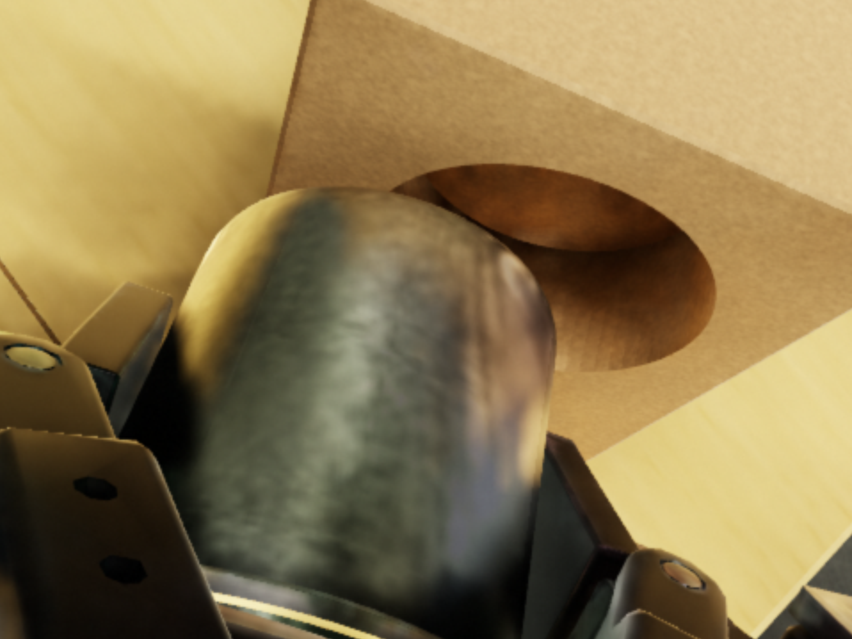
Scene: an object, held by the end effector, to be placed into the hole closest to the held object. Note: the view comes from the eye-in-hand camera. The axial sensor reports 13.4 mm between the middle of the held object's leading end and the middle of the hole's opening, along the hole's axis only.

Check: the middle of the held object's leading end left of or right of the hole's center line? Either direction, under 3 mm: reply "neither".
left
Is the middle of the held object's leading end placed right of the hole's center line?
no
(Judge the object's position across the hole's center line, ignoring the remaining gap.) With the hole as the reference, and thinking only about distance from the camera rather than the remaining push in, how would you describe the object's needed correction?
Further from the camera
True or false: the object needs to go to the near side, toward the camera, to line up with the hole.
False
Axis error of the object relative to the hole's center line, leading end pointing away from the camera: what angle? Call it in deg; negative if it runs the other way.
9
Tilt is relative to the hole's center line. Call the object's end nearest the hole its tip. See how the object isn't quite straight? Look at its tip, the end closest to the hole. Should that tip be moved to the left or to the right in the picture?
Right
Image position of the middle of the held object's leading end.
[381, 310]
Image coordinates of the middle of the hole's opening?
[530, 284]
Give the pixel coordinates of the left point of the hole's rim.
[358, 235]
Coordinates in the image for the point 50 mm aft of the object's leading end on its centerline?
[295, 606]
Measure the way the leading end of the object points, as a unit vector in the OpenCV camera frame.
[0.20, -0.82, 0.53]
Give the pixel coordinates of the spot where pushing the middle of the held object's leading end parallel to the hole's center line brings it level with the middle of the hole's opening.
[403, 243]
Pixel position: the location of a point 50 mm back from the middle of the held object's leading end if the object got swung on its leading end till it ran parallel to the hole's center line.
[283, 615]
